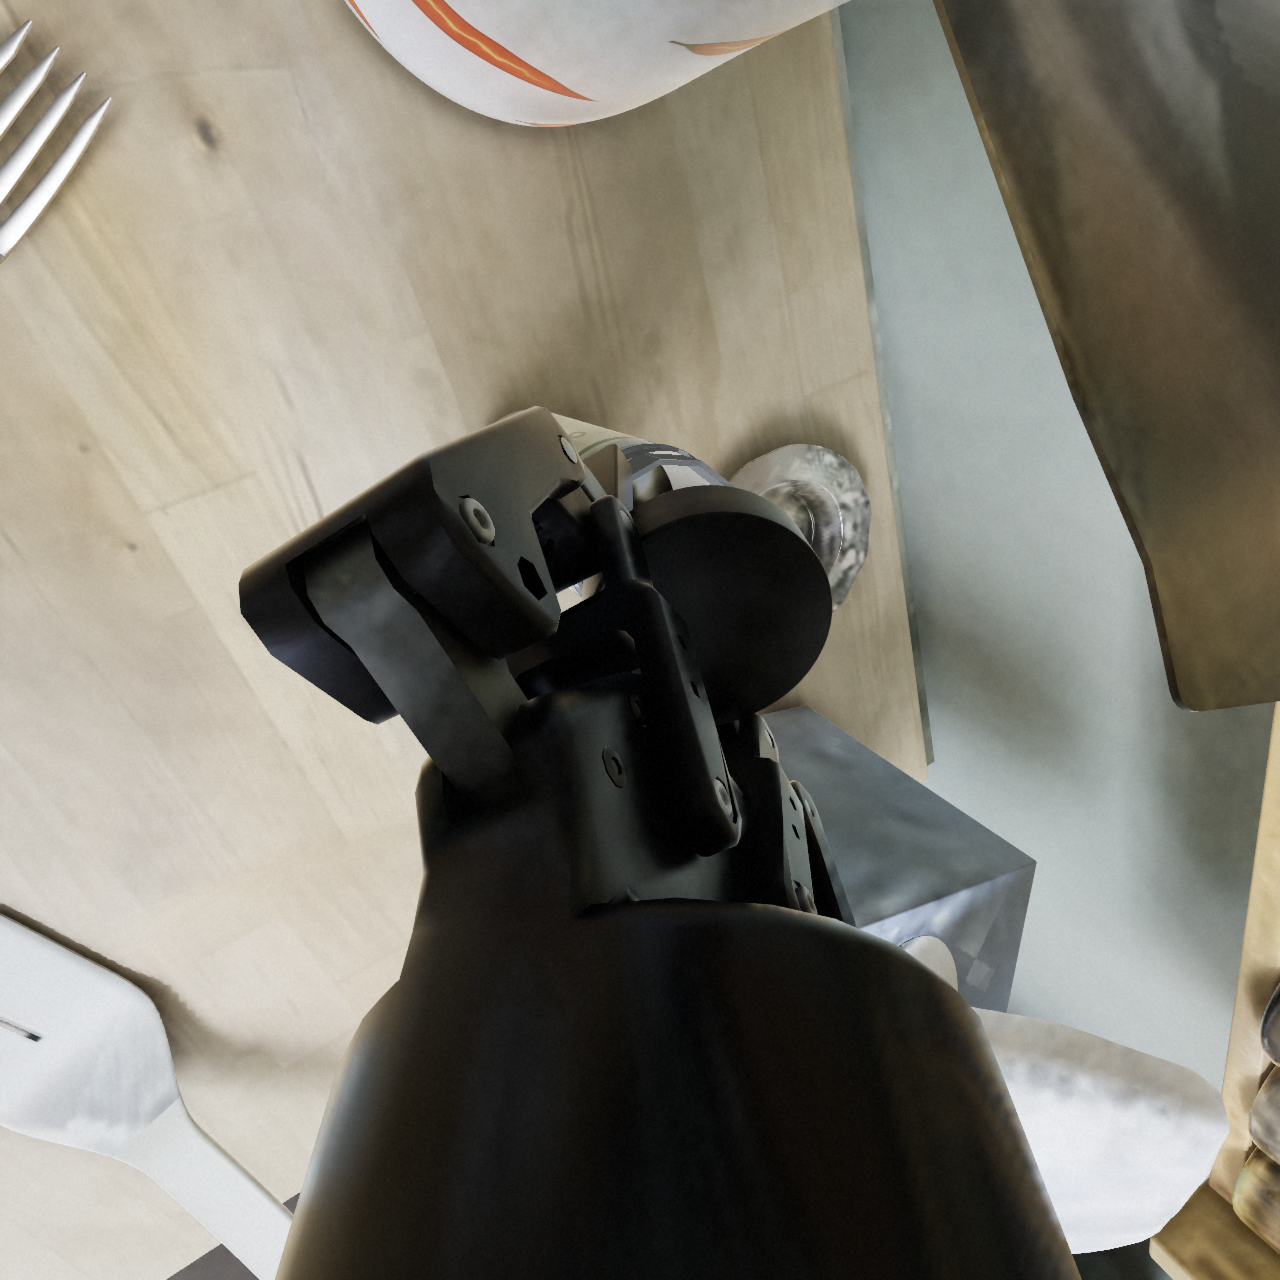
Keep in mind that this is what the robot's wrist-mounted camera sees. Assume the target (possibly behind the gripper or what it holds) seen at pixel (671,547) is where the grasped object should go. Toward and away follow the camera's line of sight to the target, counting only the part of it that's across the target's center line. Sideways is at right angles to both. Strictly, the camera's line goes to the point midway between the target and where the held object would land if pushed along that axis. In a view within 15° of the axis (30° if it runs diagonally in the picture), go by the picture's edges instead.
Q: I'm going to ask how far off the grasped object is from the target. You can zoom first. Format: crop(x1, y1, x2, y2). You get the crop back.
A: crop(450, 320, 950, 820)
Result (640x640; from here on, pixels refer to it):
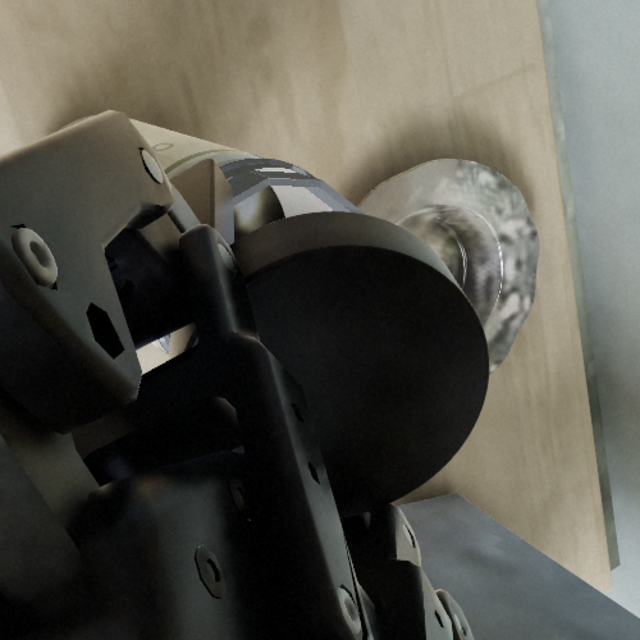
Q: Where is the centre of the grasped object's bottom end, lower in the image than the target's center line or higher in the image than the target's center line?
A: Lower
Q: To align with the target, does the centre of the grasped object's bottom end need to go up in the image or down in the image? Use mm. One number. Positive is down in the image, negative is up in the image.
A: -6.7
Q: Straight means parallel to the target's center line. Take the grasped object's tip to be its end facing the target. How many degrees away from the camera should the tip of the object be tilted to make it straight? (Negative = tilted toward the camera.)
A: -11°
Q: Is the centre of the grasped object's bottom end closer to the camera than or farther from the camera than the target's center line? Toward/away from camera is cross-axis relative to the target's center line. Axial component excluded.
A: Closer
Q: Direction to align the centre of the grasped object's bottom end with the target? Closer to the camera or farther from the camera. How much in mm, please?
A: Farther, 5.9 mm
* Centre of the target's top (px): (283, 291)
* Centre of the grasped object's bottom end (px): (318, 353)
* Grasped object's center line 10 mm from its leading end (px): (329, 383)
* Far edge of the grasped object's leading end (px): (427, 420)
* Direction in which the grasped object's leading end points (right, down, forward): [-0.11, -0.54, 0.83]
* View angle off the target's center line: 32 degrees
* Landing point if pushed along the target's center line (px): (244, 309)
